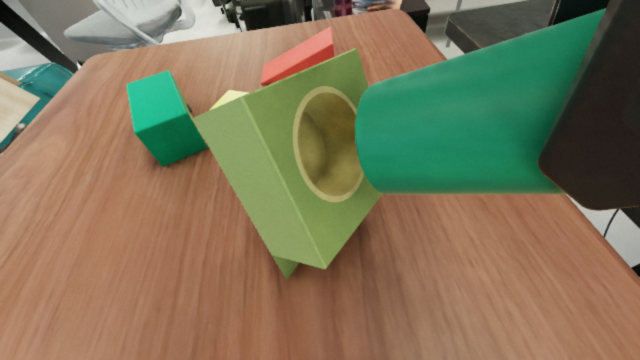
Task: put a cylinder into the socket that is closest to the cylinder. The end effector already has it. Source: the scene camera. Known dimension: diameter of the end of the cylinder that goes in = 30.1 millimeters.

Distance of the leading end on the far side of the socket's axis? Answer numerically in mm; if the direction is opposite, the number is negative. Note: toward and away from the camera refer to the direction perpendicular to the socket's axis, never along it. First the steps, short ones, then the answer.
Leading end at (384, 139), socket at (335, 144)
Gap along the axis ≈ 14.6 mm
Pushed straight in, it lands at (342, 145)
Its miss has a component of 6.3 px farther from the camera
Scale that way ≈ 2.03 px/mm
Offset = 6.3 / 2.03 = 3.1 mm
Final answer: 3.1
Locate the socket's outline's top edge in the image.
(328, 92)
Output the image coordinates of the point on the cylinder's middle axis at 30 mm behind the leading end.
(522, 120)
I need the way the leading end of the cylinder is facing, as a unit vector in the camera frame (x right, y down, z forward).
[-0.74, 0.02, 0.67]
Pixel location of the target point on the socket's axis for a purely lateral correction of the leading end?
(378, 138)
